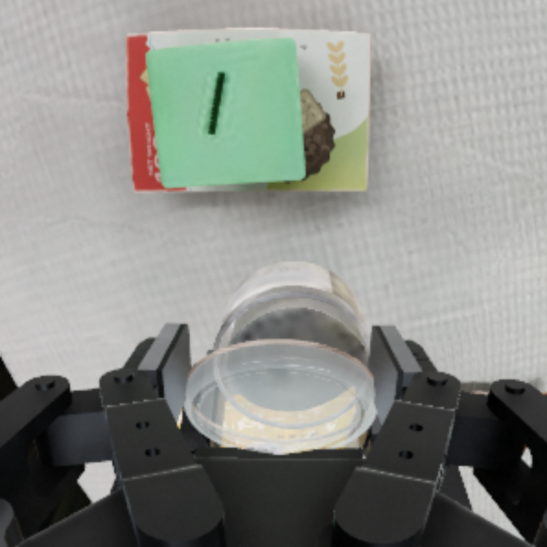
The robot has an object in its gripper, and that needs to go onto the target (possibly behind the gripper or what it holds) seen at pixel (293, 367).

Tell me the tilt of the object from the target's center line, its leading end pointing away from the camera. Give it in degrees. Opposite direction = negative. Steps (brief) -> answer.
Leading end at (281, 397)
10 mm back along its center line: (280, 424)
If it were straight, that would be at (280, 416)
The difference has a component of 9.2 px further from the camera
At about 2.45 px/mm, that's 9.2 / 2.45 = 3.8 mm
Its back end leans asin(3.8 / 10) = 22° that way, so its leading end points nearer to the camera
Answer: -22
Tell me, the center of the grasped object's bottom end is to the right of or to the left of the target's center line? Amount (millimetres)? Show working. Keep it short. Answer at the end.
Leading end at (281, 397), target at (293, 367)
Gap along the axis ≈ 18.3 mm
Pushed straight on, it lands at (281, 367)
Its miss has a component of 12.1 px to the left
Scale that way ≈ 2.79 px/mm
Offset = 12.1 / 2.79 = 4.3 mm
Answer: Left, 4.3 mm
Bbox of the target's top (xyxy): [211, 292, 375, 430]
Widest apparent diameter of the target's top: 164 px
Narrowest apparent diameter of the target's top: 137 px
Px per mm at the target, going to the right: 2.8
